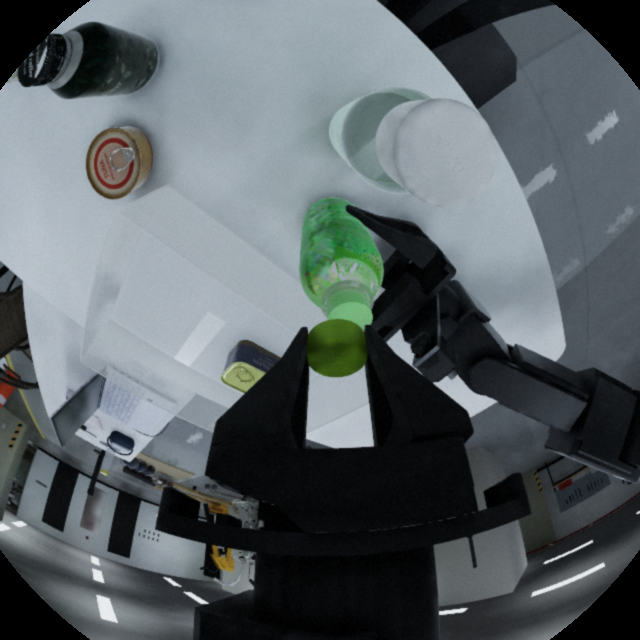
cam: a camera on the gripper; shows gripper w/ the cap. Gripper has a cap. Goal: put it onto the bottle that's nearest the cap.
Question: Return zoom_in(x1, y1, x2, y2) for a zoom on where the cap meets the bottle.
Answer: zoom_in(230, 240, 380, 390)
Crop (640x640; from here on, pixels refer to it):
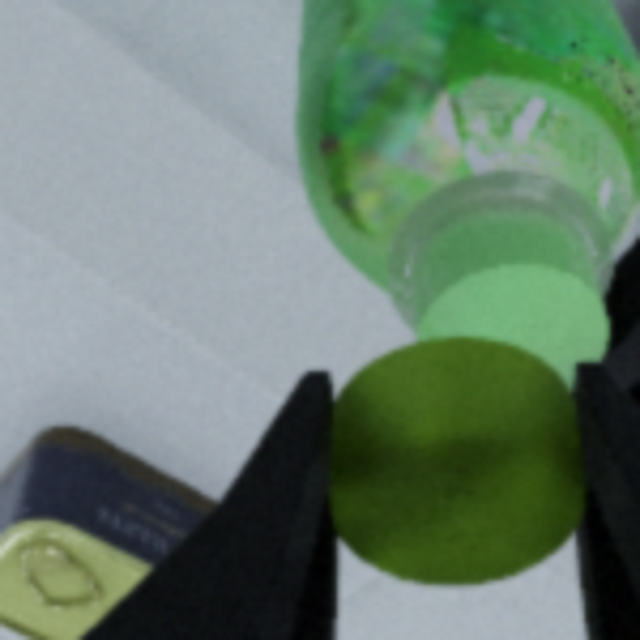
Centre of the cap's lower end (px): [453, 429]
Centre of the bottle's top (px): [513, 342]
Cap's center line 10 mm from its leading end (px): [458, 491]
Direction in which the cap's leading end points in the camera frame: [-0.01, -0.67, 0.74]
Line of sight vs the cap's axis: 47°
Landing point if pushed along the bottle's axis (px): [445, 345]
